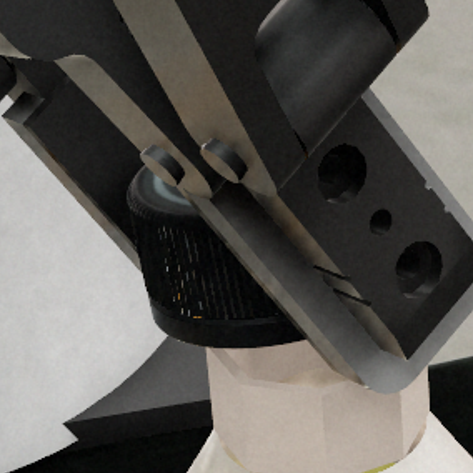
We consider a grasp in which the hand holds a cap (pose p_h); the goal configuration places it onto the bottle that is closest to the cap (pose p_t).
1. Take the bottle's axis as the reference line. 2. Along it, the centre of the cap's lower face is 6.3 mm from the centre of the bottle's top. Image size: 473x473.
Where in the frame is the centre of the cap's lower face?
(284, 287)
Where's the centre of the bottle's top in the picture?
(315, 334)
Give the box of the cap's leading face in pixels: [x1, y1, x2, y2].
[153, 229, 417, 349]
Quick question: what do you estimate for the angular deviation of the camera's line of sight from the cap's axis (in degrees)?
66.3°
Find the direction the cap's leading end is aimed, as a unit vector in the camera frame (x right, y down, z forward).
[0.17, 0.89, 0.43]
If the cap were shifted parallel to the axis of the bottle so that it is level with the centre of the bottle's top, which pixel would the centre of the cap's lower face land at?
(288, 332)
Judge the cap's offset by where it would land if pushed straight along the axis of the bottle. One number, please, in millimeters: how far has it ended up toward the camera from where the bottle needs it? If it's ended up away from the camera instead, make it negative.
-0.9 mm
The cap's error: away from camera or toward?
Away from the camera.
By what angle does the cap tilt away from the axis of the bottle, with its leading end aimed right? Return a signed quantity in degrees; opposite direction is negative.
+6.7
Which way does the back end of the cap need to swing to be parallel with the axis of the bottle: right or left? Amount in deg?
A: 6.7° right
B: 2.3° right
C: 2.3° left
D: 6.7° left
A
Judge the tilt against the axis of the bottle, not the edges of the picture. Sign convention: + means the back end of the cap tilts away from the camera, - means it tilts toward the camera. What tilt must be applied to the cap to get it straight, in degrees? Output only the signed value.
-8.3
